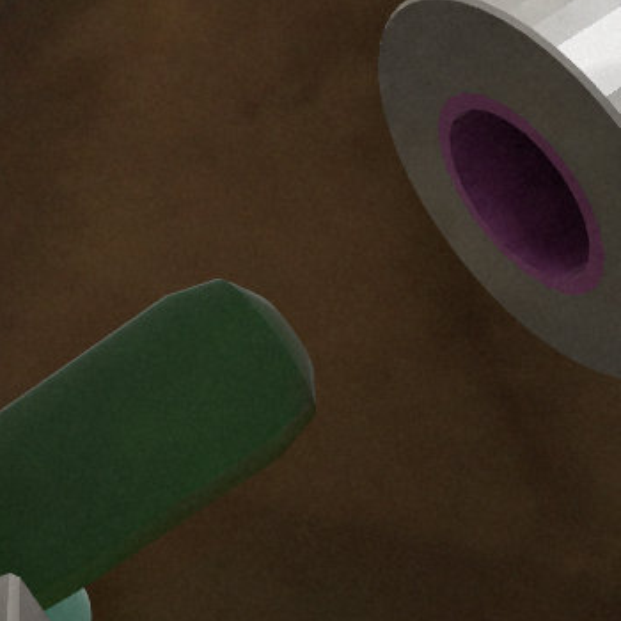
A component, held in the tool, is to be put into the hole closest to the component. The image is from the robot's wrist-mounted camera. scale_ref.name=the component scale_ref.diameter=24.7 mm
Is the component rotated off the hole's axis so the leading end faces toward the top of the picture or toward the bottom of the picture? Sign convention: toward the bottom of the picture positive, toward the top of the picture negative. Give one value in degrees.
-0.6
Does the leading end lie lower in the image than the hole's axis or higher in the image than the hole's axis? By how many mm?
Higher, 0.6 mm
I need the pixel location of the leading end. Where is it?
(286, 335)
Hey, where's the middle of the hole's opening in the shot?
(515, 195)
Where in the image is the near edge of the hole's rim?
(557, 168)
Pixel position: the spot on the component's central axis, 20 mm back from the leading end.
(154, 421)
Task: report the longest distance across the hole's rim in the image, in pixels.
202 px
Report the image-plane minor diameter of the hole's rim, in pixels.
90 px
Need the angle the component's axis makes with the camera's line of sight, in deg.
78.6°
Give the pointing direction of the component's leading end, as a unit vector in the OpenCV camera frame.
[0.84, -0.54, 0.03]
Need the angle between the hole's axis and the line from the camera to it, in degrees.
65.2°
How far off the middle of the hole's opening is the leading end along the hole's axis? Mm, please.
35.3 mm
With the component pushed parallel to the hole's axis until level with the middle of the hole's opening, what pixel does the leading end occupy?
(517, 188)
